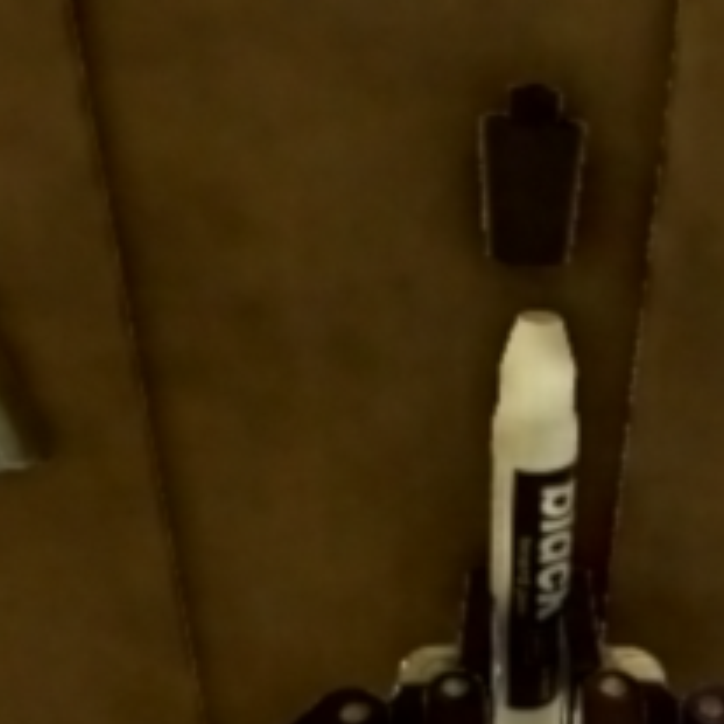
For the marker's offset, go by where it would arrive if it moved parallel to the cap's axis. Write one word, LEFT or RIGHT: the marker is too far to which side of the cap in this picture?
RIGHT
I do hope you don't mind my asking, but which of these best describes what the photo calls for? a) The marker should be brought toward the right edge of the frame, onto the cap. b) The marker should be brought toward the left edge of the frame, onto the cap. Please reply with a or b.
b
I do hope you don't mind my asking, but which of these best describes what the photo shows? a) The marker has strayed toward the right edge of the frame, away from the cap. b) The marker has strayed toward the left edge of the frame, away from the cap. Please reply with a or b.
a
